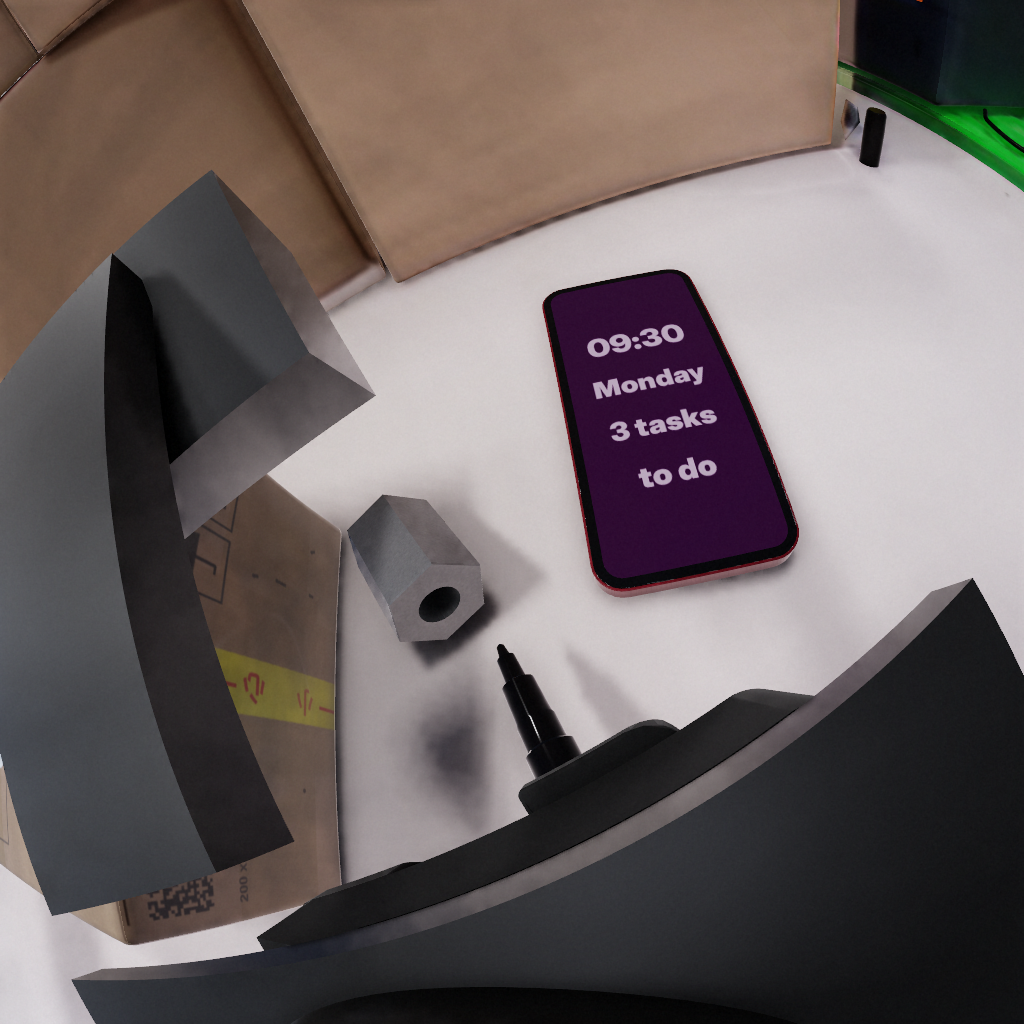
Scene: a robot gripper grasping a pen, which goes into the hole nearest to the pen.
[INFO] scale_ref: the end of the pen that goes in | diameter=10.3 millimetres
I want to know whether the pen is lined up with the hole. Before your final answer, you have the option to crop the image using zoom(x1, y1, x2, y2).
zoom(350, 490, 610, 750)
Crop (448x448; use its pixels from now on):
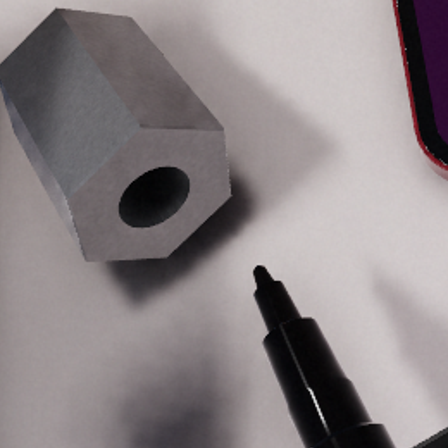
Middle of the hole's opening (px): [154, 197]
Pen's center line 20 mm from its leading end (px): [301, 359]
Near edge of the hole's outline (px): [138, 176]
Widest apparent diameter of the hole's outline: 79 px
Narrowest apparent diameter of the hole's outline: 51 px
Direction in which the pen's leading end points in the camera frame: [-0.38, -0.63, 0.68]
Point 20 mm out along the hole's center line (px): [206, 270]
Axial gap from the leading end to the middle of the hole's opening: 21.5 mm
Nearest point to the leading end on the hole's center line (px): [210, 276]
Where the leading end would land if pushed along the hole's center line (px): [198, 189]
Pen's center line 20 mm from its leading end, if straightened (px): [320, 345]
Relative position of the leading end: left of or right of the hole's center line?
Right
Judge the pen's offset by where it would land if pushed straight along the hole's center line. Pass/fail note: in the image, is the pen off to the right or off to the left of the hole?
Off to the right
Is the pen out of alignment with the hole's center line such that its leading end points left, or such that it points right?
Right
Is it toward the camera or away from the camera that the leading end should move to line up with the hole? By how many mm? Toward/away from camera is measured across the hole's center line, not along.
Toward, 5.6 mm
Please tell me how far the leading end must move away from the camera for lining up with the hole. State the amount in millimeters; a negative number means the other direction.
-5.6
